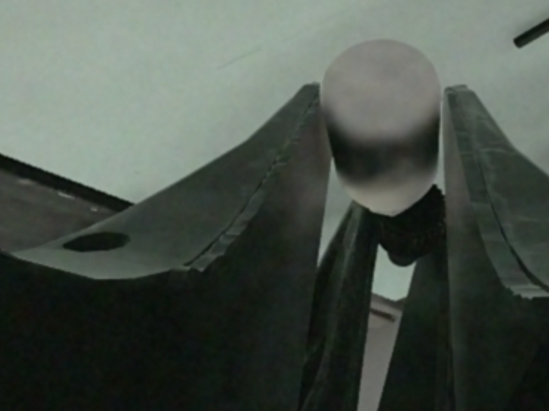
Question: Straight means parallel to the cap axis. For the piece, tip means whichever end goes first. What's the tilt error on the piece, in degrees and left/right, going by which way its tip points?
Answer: 5° right
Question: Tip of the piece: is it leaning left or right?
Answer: Right.
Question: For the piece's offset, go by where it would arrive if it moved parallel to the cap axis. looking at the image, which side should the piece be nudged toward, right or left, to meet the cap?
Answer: right
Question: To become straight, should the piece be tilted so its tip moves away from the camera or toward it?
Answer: It should be tilted so its tip moves toward the camera.
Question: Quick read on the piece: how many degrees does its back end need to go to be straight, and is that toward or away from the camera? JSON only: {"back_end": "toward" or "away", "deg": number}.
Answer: {"back_end": "away", "deg": 7}
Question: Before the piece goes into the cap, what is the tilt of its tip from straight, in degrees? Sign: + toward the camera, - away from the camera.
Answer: -7°
